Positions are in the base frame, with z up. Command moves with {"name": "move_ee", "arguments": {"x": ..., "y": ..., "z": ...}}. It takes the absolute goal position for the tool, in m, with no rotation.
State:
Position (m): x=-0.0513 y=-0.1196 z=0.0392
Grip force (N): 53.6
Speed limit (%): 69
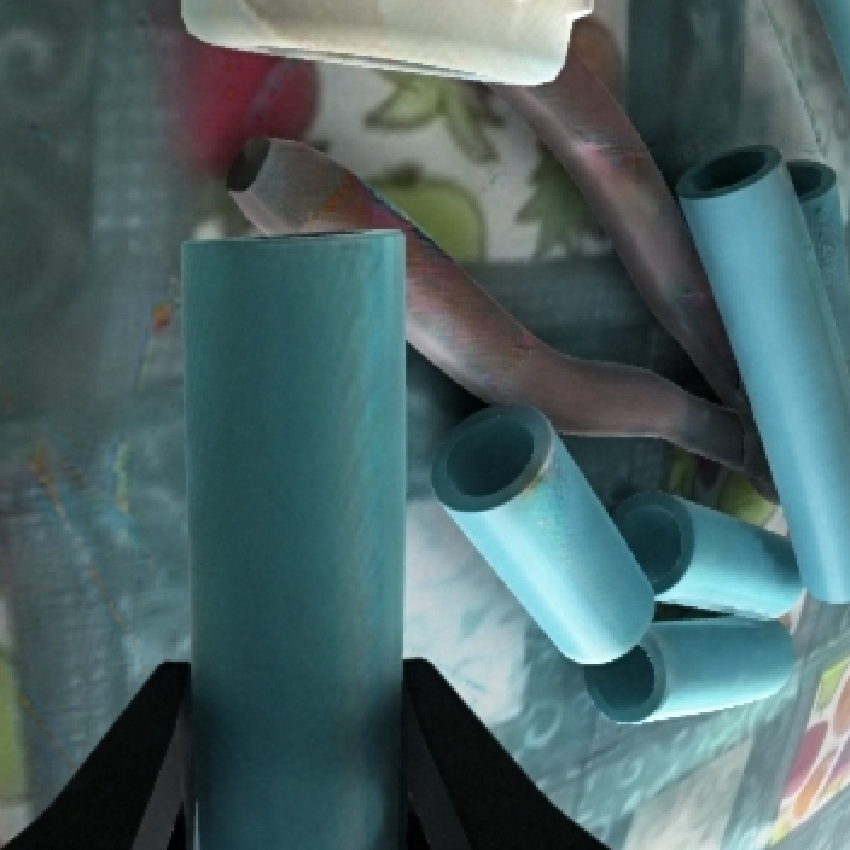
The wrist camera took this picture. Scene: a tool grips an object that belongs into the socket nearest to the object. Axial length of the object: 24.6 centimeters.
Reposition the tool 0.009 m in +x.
{"name": "move_ee", "arguments": {"x": -0.0423, "y": -0.1196, "z": 0.0392}}
